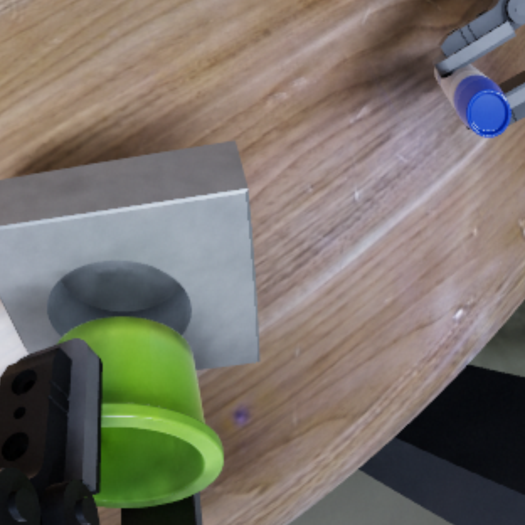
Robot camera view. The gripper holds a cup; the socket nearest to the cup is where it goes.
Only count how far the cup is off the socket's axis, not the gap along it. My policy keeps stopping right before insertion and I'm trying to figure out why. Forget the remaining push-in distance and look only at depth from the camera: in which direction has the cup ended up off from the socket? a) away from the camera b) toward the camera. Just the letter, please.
a
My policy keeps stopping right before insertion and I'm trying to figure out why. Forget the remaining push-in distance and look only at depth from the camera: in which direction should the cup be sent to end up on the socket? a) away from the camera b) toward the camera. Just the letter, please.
b
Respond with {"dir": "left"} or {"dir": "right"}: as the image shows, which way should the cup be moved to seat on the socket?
{"dir": "left"}
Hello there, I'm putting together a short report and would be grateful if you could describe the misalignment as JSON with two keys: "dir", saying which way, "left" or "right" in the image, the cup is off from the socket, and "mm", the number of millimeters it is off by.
{"dir": "right", "mm": 2.0}
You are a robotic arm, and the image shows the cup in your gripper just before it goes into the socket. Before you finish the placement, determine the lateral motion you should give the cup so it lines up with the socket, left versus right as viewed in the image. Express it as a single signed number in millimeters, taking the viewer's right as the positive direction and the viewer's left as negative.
-2.0 mm
